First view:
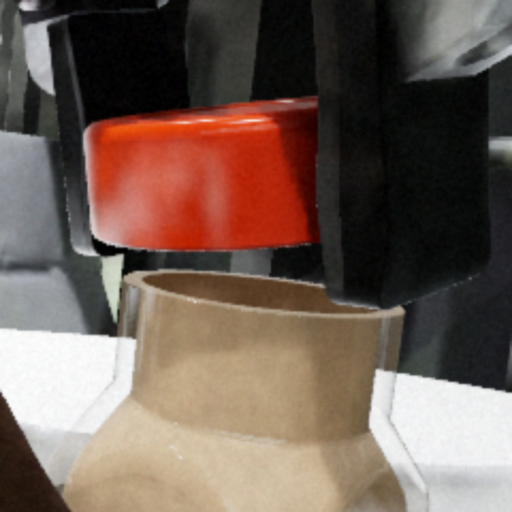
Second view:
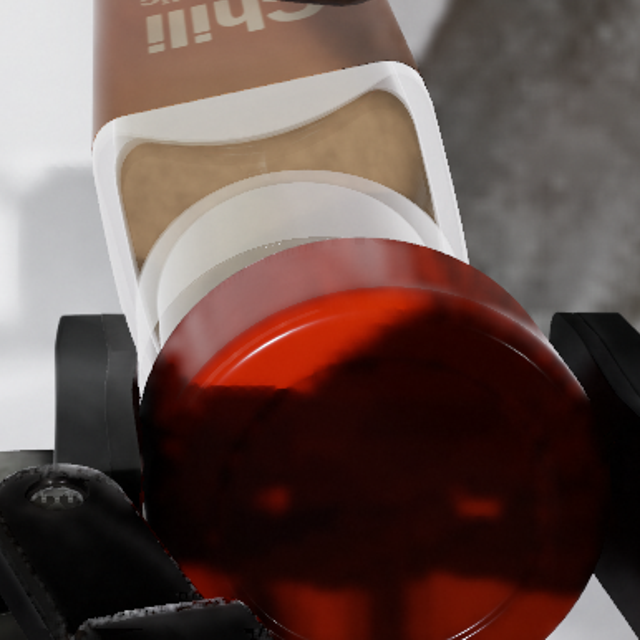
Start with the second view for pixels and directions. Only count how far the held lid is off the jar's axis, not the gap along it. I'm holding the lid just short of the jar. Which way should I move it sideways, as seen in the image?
Left.
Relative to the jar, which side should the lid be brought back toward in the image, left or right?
Left
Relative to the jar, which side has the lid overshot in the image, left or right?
Right
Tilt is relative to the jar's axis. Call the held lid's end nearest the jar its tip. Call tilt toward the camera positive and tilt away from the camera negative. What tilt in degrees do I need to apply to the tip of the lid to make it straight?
+11°
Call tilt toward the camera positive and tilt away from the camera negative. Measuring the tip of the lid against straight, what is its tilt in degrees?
-11°
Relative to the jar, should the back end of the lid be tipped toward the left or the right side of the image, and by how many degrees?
Toward the left side, 5 degrees
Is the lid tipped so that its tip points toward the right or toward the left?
Its tip points toward the left.
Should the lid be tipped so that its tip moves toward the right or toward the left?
Its tip should move toward the right.
